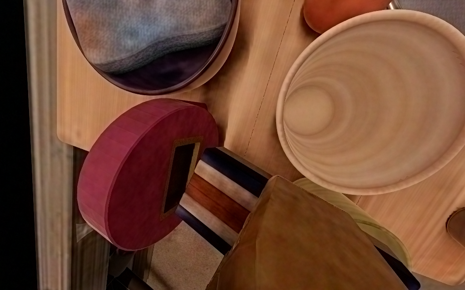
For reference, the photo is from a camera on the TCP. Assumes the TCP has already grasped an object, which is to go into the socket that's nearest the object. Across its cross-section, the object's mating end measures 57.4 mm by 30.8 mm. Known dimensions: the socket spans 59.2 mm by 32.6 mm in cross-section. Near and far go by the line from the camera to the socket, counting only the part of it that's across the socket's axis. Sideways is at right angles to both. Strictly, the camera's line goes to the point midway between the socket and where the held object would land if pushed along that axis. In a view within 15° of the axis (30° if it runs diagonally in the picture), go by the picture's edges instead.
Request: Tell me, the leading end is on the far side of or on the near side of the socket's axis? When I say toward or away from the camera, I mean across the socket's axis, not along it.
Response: near side

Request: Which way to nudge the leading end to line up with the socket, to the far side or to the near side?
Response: far side

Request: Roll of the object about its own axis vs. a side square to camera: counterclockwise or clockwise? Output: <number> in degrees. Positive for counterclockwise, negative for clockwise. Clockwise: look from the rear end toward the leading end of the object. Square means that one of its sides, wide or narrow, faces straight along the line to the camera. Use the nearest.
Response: +29

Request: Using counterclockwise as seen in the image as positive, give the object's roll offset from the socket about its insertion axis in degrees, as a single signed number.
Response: -6

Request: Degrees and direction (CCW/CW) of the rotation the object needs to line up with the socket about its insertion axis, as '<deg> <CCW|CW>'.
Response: 6 CCW

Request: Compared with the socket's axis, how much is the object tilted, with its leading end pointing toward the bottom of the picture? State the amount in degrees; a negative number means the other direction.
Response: -9

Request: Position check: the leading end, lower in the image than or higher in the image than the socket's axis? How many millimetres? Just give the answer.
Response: higher, 4.8 mm

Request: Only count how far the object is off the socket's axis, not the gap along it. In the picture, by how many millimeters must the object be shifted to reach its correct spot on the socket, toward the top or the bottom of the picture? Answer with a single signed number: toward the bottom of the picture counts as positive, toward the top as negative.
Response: +4.8 mm
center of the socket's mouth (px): [182, 176]
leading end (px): [199, 177]
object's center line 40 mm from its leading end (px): [241, 207]
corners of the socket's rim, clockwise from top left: [175, 147], [200, 141], [188, 197], [163, 214]
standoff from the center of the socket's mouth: 17.8 mm
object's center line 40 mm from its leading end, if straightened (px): [245, 199]
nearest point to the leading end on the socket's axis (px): [199, 184]
